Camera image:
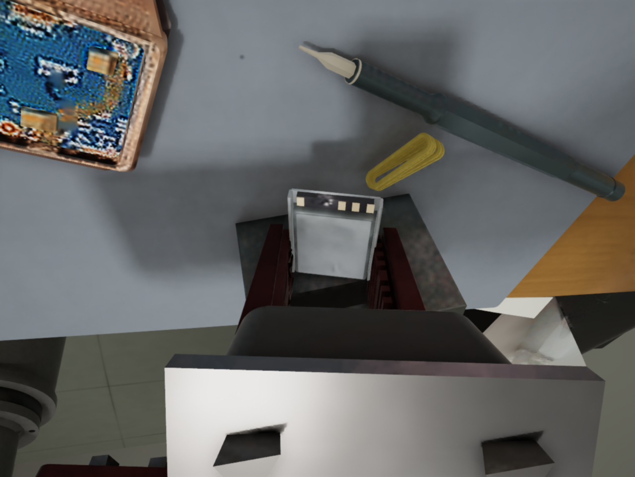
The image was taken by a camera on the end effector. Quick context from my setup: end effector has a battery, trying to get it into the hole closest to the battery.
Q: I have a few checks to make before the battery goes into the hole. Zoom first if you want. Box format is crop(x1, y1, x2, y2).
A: crop(270, 160, 440, 330)
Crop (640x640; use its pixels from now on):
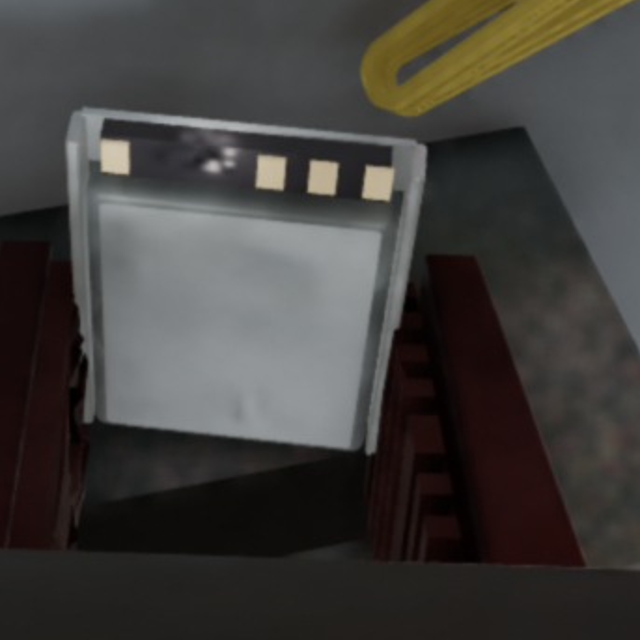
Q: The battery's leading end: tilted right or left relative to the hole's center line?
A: left
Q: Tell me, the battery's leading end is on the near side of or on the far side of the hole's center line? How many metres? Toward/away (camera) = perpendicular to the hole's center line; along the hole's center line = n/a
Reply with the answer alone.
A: 0.004 m to the far side
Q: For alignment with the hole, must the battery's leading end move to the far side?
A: no
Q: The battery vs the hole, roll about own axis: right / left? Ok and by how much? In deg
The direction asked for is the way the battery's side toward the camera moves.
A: 20° left
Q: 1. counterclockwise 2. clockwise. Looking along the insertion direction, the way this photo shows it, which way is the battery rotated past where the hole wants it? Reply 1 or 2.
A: 2
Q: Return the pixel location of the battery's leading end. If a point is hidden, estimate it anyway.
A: [229, 427]
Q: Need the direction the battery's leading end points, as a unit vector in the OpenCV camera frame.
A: [-0.01, 0.65, 0.76]
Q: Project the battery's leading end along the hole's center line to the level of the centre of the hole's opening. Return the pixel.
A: [229, 482]
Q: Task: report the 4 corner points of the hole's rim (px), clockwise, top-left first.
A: [52, 512], [377, 448], [407, 530], [70, 598]
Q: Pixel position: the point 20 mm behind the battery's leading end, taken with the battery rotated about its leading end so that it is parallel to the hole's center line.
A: [230, 257]
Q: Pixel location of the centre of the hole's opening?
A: [228, 521]
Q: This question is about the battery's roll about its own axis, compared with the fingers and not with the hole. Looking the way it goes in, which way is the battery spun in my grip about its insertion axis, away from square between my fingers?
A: Clockwise
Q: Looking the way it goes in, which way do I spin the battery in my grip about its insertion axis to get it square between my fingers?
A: Counterclockwise
